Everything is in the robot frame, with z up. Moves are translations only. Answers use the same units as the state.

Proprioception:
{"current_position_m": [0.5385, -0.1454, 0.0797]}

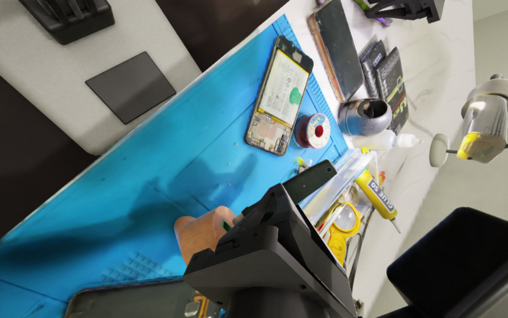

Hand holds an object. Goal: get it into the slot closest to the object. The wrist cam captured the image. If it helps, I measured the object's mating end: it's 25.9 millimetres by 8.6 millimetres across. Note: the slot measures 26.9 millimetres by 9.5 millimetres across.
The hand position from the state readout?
[0.5385, -0.1454, 0.0797]
